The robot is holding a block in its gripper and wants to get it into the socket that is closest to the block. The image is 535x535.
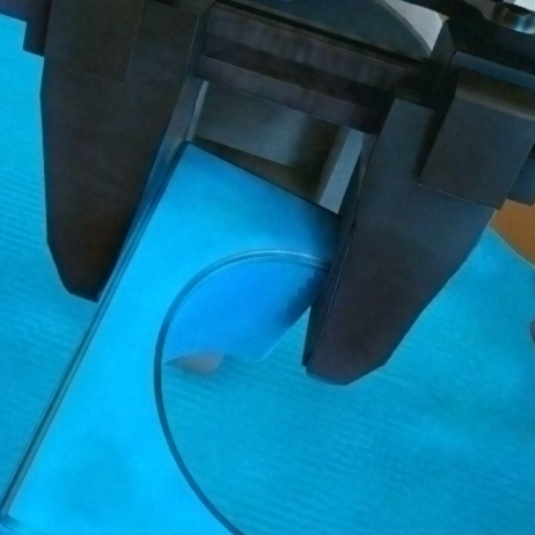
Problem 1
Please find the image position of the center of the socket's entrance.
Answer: (264, 140)
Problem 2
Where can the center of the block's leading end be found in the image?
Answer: (233, 231)
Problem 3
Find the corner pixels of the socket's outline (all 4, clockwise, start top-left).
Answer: (210, 51), (362, 101), (312, 219), (177, 174)
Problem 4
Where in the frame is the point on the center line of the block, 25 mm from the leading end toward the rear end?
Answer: (188, 353)
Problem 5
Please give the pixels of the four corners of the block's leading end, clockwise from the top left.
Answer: (183, 133), (354, 218), (276, 314), (129, 243)
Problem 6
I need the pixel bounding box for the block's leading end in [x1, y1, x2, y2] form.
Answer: [129, 133, 354, 314]
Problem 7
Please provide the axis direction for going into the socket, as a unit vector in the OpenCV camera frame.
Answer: [0.20, -0.57, 0.80]
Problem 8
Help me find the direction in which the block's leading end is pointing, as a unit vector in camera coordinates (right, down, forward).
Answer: [0.27, -0.64, 0.72]
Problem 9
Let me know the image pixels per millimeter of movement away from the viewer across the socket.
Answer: 4.1
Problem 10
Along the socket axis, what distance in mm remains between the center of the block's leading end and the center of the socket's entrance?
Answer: 31.5 mm
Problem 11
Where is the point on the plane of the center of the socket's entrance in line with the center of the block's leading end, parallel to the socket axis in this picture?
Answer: (263, 131)
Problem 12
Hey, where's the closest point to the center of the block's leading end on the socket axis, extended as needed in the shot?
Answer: (234, 241)
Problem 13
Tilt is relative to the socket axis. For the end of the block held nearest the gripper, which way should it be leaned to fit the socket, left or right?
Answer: right
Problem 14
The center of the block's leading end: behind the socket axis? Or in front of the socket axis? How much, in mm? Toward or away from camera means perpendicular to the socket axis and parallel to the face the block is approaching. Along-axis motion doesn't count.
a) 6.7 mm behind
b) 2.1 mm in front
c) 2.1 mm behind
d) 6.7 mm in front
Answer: b
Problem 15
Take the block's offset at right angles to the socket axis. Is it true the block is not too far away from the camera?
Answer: Yes
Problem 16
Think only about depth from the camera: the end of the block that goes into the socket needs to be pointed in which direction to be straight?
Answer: Away from the camera
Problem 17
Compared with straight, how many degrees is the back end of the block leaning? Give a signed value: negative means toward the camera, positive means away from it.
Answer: +6.9°
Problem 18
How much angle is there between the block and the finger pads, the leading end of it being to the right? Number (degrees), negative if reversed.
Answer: 0.4
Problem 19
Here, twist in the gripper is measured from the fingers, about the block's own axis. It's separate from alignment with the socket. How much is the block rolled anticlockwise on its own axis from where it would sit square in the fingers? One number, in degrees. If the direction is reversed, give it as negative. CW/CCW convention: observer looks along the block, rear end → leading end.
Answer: -10.5
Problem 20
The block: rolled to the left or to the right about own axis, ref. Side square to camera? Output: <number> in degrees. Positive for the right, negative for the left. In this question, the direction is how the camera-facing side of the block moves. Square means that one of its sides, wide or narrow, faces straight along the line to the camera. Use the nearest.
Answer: 8.2
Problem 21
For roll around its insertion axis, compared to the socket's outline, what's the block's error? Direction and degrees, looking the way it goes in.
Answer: Clockwise 8.9°
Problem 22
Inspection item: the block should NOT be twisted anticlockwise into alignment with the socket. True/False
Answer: False
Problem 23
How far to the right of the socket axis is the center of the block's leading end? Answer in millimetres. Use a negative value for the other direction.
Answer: -0.6
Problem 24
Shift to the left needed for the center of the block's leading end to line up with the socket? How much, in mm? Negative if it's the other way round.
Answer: -0.6
